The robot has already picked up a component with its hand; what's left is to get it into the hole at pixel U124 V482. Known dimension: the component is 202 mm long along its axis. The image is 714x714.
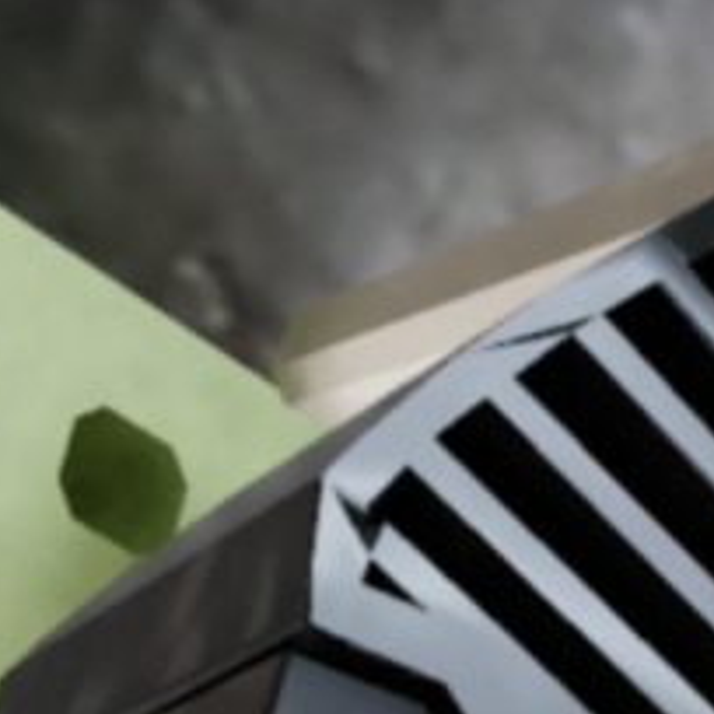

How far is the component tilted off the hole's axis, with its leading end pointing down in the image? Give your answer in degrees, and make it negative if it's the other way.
0
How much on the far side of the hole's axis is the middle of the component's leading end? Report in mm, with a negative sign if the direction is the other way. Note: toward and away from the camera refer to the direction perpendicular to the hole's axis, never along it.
6.2
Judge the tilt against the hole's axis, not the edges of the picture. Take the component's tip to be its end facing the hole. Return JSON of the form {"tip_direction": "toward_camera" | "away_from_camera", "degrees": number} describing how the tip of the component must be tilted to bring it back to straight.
{"tip_direction": "toward_camera", "degrees": 26}
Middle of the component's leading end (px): (344,369)
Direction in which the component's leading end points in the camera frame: [-0.50, 0.20, 0.85]
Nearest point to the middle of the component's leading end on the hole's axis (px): (300,424)
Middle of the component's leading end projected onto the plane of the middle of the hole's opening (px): (171,429)
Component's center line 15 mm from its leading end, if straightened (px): (497,317)
